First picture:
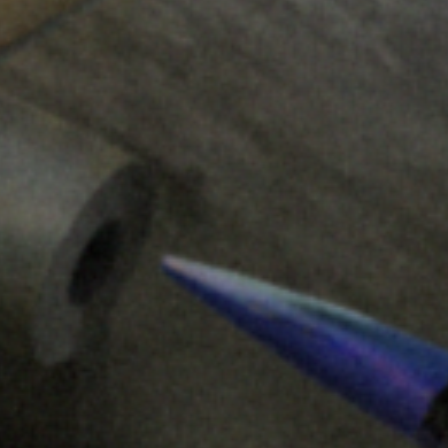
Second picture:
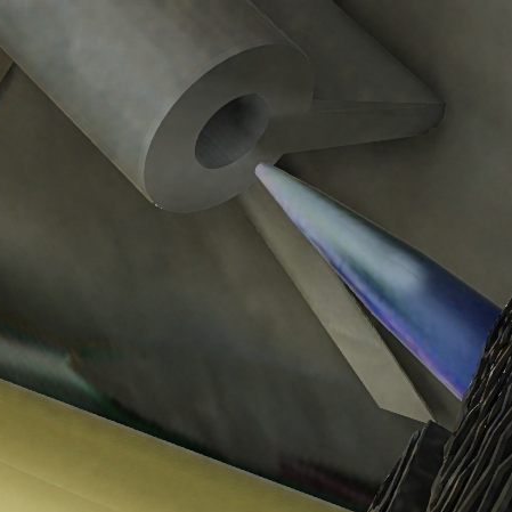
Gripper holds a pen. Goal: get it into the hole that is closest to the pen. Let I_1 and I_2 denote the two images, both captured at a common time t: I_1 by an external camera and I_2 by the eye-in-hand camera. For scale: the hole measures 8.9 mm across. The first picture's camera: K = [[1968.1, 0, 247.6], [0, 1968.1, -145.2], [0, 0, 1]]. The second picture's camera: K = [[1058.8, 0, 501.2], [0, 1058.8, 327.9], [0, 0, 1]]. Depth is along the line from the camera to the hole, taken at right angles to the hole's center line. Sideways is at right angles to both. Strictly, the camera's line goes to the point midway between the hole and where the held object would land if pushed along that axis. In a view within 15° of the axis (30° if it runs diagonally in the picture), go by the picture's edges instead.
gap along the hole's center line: 6.3 mm
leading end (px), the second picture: (259, 166)
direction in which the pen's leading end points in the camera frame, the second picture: [-0.75, -0.62, 0.22]
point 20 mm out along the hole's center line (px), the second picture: (375, 271)
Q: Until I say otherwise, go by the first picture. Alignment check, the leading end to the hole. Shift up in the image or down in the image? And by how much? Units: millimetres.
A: 2.8 mm down
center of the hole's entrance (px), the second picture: (233, 132)
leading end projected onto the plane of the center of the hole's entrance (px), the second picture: (214, 122)
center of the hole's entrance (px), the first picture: (96, 263)
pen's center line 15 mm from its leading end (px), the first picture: (312, 336)
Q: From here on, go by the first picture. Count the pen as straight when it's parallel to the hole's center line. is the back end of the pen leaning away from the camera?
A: yes
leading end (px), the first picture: (162, 262)
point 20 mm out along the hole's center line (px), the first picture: (286, 362)
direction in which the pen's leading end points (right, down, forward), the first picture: [-0.88, -0.37, 0.31]
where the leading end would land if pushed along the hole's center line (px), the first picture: (103, 231)
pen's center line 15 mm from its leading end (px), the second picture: (380, 268)
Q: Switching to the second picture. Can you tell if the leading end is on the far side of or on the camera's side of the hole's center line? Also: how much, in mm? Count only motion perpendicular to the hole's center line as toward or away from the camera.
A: 3.3 mm to the camera's side
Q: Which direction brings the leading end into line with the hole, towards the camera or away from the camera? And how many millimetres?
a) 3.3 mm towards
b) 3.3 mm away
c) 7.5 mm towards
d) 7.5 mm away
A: b
